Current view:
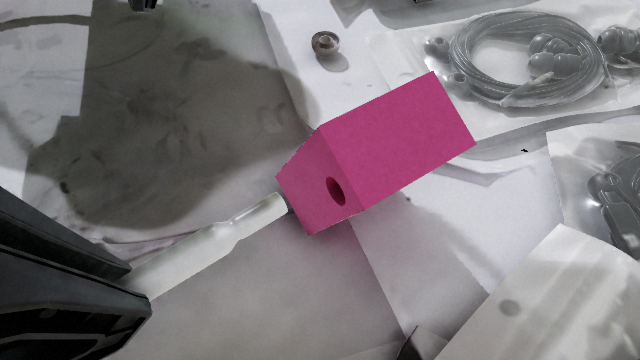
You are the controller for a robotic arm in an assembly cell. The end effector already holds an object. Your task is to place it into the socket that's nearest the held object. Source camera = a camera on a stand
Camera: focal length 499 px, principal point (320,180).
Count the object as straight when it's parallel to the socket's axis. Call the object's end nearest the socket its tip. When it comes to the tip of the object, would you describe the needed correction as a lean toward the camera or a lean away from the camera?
Away
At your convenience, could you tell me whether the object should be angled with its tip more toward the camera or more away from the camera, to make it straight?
Away
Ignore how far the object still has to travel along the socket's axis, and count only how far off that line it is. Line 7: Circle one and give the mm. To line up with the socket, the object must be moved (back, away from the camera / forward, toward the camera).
Back, away from the camera, 8 mm
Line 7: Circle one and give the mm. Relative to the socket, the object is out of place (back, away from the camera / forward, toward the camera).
Forward, toward the camera, 8 mm
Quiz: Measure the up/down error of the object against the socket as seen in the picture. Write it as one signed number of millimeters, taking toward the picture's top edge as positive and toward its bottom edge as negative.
+4 mm
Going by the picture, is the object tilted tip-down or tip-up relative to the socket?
tip-up
